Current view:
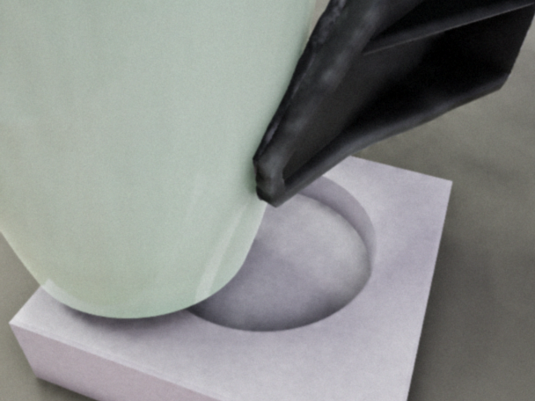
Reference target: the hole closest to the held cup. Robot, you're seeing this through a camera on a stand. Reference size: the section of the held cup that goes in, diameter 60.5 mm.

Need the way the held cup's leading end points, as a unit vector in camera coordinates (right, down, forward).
[-0.08, 0.77, 0.63]

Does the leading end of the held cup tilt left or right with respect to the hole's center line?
Left

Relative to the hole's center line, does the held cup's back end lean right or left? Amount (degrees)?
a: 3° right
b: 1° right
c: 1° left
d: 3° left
a

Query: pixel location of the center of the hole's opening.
[263, 234]

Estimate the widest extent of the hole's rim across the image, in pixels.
230

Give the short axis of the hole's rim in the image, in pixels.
168

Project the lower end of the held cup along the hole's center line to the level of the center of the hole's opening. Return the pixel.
[145, 245]

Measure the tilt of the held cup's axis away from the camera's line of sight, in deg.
48

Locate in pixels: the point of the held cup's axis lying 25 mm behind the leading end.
[135, 158]

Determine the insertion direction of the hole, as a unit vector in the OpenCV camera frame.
[-0.04, 0.72, 0.69]

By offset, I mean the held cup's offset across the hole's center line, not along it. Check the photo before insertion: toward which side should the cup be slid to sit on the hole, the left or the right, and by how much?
The right, 31.5 mm

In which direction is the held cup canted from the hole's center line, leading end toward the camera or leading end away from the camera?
Toward

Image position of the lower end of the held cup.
[143, 237]
